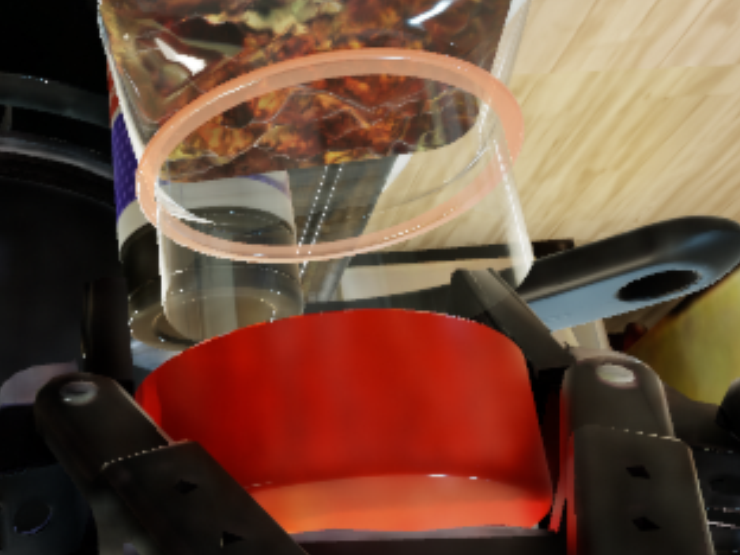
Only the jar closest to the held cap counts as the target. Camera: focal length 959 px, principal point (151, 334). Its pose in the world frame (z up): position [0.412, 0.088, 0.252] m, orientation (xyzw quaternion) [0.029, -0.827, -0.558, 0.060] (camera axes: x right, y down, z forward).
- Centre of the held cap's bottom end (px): (323, 398)
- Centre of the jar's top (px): (325, 181)
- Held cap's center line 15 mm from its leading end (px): (336, 498)
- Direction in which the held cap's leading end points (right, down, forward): [-0.04, -0.89, 0.44]
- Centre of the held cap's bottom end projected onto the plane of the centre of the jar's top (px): (298, 218)
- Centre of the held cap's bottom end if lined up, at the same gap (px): (355, 372)
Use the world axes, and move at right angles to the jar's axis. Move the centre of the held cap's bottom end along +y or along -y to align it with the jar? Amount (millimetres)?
-y, 11 mm
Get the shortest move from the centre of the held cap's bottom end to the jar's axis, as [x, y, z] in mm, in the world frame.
[-1.2, -11.1, 0.0]
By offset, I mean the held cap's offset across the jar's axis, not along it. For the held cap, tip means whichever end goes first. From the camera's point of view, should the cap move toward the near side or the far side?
Toward the near side.
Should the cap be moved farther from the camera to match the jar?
No
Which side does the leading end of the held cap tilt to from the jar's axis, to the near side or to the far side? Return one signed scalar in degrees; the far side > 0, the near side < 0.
5
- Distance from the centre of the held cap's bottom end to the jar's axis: 11 mm
